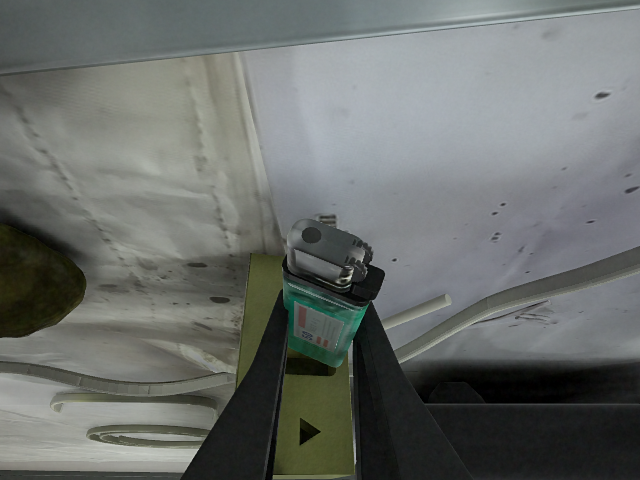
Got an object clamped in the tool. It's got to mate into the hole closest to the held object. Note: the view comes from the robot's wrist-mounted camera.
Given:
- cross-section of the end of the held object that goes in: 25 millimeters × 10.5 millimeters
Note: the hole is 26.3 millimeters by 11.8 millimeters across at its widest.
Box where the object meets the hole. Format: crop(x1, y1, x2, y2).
crop(210, 210, 410, 410)
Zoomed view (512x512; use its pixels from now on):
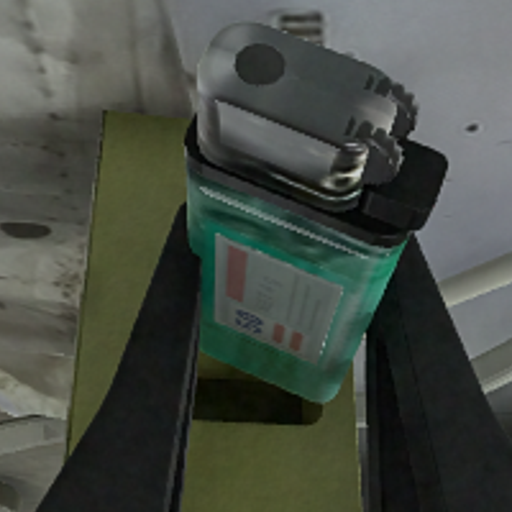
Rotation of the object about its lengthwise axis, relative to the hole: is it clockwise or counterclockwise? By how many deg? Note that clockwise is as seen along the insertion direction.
23.2° clockwise
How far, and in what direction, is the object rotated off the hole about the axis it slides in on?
23.2 degrees clockwise
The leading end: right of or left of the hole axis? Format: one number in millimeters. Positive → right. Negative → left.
0
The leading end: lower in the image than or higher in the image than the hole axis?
higher
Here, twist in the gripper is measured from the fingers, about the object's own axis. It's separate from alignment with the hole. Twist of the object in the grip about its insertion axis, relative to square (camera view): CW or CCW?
CW
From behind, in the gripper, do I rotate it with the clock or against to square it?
against
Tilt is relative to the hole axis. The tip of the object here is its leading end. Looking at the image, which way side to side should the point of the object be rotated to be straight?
Left
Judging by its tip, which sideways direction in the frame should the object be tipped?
Left
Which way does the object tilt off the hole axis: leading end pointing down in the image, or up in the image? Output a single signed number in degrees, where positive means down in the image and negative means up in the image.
-2.2
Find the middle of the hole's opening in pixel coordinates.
(249, 388)
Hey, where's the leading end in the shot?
(270, 348)
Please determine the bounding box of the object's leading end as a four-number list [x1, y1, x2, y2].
[193, 297, 347, 403]
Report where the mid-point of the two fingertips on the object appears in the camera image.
(290, 223)
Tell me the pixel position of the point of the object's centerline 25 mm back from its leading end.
(280, 294)
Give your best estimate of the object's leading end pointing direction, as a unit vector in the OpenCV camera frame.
[-0.07, 0.54, 0.84]
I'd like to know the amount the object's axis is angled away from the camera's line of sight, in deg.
17.1
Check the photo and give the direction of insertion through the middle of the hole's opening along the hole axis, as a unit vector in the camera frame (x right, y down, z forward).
[-0.22, 0.56, 0.80]
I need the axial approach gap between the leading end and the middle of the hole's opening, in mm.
15
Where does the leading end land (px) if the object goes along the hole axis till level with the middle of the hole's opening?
(251, 377)
